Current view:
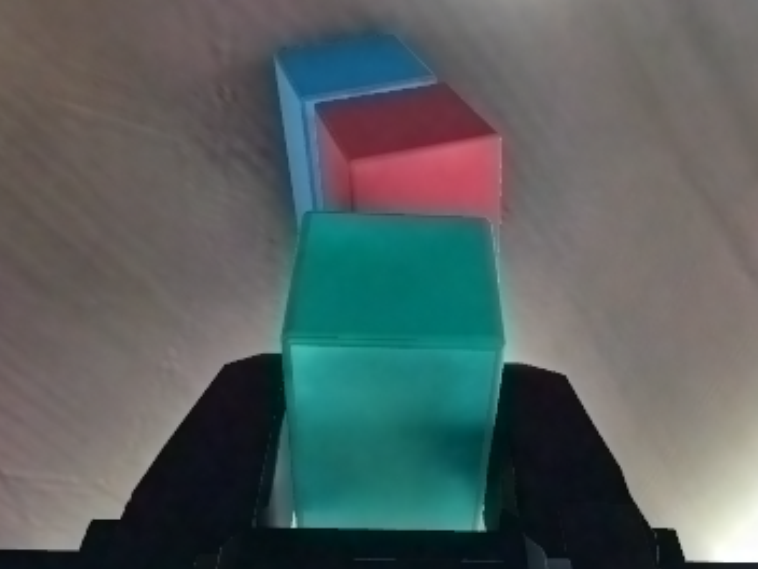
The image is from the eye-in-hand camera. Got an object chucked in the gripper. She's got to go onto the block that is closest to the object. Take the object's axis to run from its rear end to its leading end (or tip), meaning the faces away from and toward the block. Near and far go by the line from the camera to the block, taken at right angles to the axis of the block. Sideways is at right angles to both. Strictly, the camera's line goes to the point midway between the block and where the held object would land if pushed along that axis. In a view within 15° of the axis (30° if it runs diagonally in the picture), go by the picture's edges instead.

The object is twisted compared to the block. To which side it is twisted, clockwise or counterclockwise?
Clockwise
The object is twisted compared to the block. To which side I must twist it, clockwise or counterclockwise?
Counterclockwise
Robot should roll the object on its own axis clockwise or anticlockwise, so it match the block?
anticlockwise
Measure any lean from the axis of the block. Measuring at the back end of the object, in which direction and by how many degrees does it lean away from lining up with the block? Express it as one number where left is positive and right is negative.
+21°
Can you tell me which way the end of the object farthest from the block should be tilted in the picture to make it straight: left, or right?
Right
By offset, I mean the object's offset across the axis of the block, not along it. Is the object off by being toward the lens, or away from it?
Toward the lens, 5.2 mm.
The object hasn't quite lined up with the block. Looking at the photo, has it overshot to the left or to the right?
It has overshot to the left.
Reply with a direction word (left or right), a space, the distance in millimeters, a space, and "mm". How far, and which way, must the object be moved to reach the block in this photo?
right 11.4 mm
